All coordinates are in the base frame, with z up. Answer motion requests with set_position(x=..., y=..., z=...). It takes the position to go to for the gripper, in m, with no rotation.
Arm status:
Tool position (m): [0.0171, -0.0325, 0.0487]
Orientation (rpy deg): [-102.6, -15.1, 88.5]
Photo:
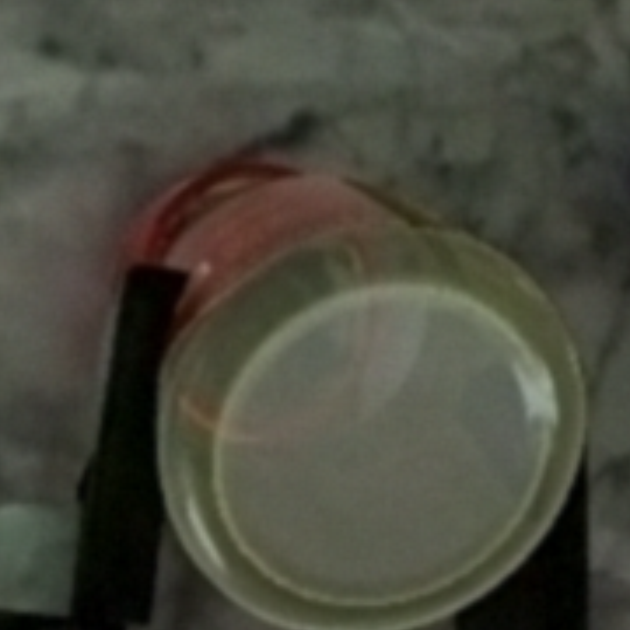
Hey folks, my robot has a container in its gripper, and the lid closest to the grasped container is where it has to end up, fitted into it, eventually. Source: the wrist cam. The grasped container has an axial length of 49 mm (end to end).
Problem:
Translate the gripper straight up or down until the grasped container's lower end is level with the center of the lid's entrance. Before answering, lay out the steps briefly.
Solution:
Now at [0.0171, -0.0325, 0.0487]
Move by [0.0000, 0.0000, -0.0140]
x: 0.0171 + 0.0000 = 0.0171
y: -0.0325 + 0.0000 = -0.0325
z: 0.0487 - 0.0140 = 0.0347
Final answer: set_position(x=0.0171, y=-0.0325, z=0.0347)

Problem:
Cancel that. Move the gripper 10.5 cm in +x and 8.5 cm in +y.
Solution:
set_position(x=0.1221, y=0.0525, z=0.0487)
